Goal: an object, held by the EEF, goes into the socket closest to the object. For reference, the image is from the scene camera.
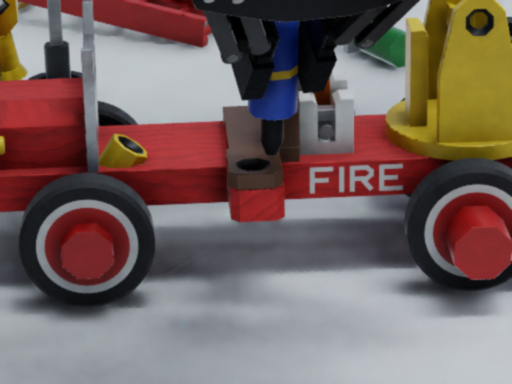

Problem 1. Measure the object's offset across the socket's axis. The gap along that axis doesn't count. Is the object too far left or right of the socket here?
right
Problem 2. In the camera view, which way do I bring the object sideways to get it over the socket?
To the left
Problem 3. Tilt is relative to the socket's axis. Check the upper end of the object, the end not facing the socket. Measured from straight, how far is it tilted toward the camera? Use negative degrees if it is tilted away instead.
3°
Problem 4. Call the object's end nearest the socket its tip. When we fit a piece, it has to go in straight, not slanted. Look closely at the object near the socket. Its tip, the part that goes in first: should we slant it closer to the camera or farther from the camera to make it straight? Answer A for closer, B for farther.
A
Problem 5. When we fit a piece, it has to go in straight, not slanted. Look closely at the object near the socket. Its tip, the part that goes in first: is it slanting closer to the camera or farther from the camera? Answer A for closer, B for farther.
B
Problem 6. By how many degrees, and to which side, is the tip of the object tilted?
2° to the left
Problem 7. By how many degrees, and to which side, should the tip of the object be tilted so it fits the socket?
2° to the right
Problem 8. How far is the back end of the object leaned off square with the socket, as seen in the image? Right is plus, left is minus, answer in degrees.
2°
